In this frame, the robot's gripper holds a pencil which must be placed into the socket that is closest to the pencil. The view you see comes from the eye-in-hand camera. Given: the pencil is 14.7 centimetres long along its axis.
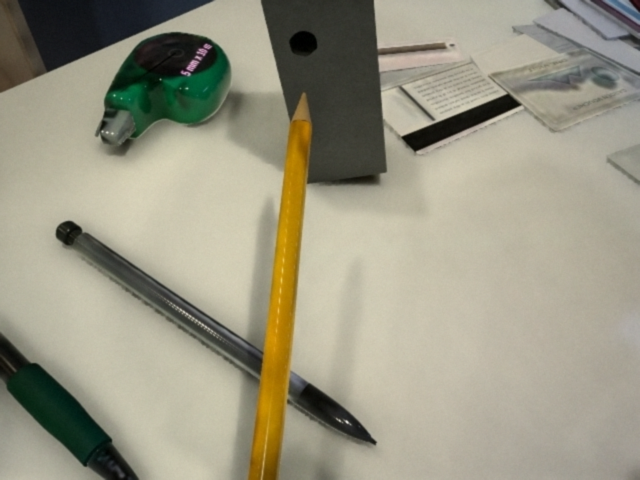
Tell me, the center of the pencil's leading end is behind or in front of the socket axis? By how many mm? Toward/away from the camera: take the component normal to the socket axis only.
behind, 1.8 mm
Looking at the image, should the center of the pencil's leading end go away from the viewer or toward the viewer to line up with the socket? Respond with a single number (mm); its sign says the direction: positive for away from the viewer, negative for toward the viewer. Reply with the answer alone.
-1.8
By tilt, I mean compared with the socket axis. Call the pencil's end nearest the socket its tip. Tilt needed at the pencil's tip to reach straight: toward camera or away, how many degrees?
Away, 13°
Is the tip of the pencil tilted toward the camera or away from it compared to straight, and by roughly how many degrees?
Toward the camera, 13°
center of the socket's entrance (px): (303, 44)
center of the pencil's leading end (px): (304, 92)
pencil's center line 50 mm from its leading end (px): (290, 224)
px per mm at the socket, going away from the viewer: 2.5
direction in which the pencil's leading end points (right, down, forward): [0.07, -0.89, 0.45]
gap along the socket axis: 27.1 mm
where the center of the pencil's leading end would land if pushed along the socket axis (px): (301, 48)
